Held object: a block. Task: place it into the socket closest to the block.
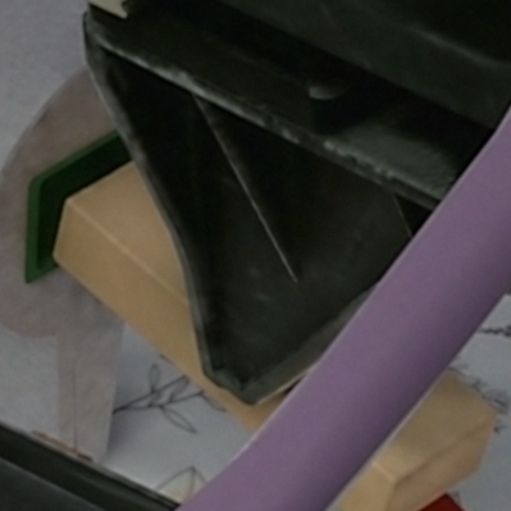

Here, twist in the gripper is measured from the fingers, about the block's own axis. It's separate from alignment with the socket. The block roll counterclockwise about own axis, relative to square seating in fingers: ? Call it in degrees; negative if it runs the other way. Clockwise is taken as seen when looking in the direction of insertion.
-1
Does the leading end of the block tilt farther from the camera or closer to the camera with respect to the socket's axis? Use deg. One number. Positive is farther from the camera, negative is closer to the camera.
-6
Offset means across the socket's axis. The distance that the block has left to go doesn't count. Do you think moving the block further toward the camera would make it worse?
Yes
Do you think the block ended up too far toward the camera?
Yes
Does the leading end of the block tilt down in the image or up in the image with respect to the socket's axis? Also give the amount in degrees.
Up, 7°
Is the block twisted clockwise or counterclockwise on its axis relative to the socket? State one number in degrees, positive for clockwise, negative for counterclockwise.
1
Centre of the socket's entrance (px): x=101, y=189
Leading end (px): x=111, y=197
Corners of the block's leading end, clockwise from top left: x=63, y=197, x=172, y=135, x=157, y=196, x=49, y=259
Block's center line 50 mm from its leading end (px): x=325, y=380
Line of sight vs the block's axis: 65°
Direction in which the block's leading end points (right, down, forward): [-0.67, -0.60, 0.44]
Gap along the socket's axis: 3 mm
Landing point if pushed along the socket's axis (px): x=99, y=189
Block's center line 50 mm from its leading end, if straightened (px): x=335, y=342
